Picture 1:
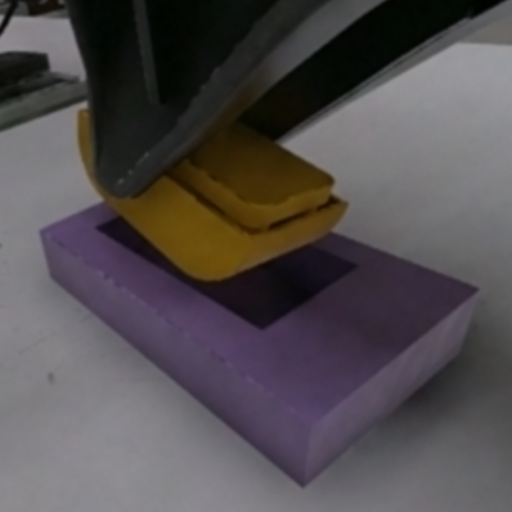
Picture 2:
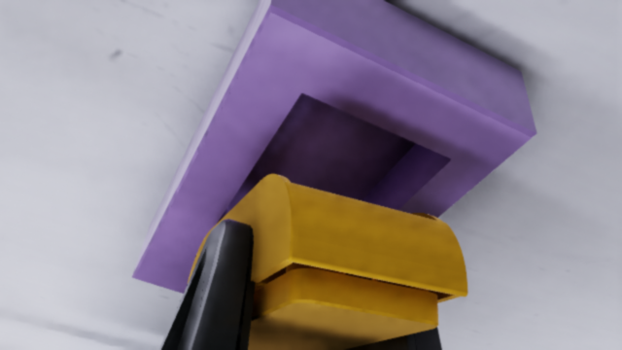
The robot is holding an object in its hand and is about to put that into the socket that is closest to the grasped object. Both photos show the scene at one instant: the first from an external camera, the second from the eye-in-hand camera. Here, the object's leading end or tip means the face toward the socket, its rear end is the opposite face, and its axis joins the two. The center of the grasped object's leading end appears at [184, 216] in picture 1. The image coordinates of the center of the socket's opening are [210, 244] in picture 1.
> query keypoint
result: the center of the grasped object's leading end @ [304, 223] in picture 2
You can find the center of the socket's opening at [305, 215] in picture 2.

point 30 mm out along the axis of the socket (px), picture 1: [207, 137]
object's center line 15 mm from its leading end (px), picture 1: [197, 166]
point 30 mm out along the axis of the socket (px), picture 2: [290, 336]
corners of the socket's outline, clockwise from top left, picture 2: [301, 92], [452, 159], [308, 295], [194, 257]
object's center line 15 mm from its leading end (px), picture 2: [299, 292]
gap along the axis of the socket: 7 mm
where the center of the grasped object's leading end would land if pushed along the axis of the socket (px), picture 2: [307, 195]
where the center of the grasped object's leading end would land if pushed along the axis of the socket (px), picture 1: [186, 240]
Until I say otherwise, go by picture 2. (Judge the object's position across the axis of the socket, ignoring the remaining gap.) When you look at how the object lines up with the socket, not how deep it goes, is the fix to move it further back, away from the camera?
Yes
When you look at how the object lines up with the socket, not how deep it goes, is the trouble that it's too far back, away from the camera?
No
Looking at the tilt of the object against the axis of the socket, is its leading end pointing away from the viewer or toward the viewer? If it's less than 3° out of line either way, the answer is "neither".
toward
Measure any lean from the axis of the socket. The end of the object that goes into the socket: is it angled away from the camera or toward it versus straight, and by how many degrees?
Toward the camera, 16°
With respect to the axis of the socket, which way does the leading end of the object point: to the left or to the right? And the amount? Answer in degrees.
left, 3°
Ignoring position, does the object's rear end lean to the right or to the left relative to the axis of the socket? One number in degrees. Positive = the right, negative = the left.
3
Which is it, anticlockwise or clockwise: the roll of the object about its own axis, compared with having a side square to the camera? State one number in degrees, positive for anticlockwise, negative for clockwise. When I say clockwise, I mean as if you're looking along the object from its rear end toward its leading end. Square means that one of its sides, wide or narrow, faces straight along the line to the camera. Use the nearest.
-24
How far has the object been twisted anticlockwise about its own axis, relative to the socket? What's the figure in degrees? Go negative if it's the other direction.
-1
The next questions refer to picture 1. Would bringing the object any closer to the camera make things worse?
No
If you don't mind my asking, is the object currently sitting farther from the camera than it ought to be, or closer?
farther
